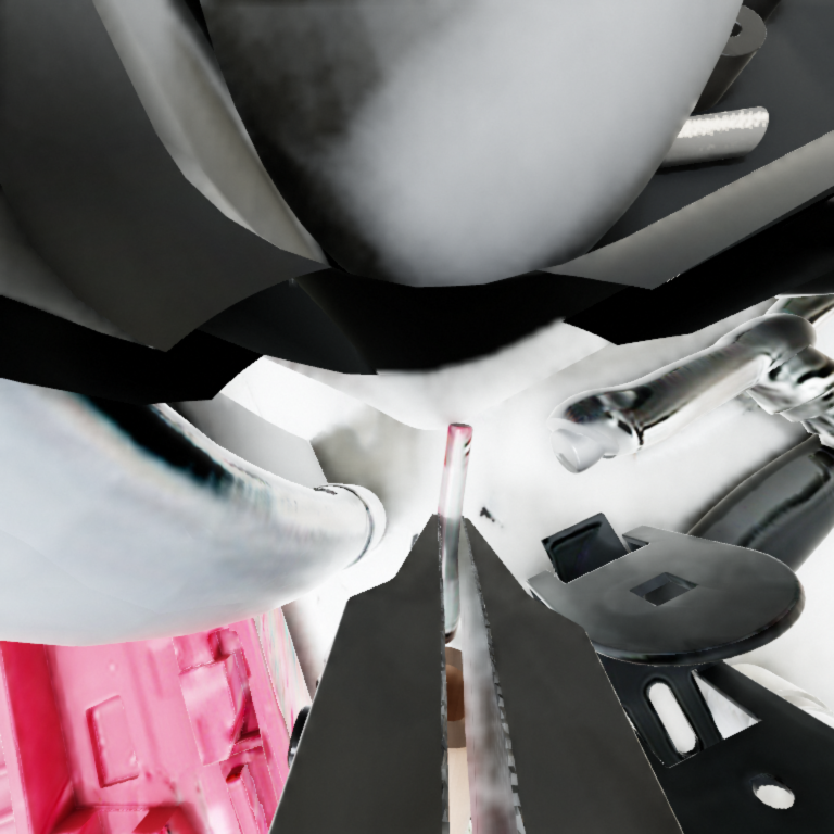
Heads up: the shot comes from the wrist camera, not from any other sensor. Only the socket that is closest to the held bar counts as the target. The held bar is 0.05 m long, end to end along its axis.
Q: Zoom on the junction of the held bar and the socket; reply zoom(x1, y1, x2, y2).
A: zoom(280, 480, 630, 830)
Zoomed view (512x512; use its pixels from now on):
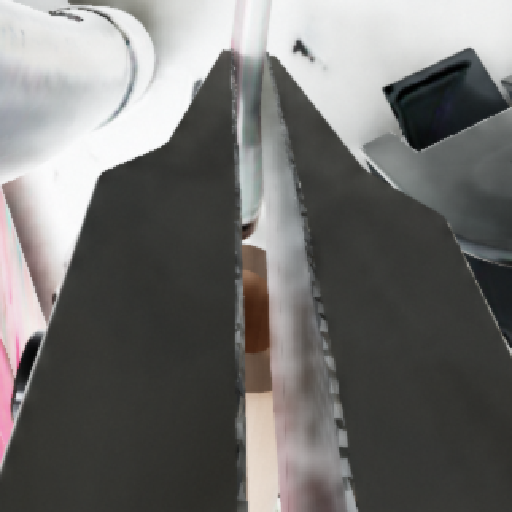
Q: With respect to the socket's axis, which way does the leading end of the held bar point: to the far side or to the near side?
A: near side
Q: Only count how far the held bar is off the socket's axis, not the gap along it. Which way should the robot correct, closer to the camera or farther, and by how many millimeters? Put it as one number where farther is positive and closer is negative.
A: -9.7 mm
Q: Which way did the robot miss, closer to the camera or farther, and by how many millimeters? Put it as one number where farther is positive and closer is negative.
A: +9.7 mm
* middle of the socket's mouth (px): (244, 308)
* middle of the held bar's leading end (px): (229, 220)
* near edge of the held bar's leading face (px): (224, 244)
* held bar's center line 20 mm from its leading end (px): (244, 106)
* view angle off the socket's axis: 34°
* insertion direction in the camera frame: [-0.09, 0.95, 0.29]
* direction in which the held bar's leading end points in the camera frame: [-0.11, 0.99, 0.13]
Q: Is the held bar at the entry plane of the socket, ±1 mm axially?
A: no
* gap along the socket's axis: 3.7 mm
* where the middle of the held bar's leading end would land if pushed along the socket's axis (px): (226, 238)
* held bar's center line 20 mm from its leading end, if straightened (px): (243, 120)
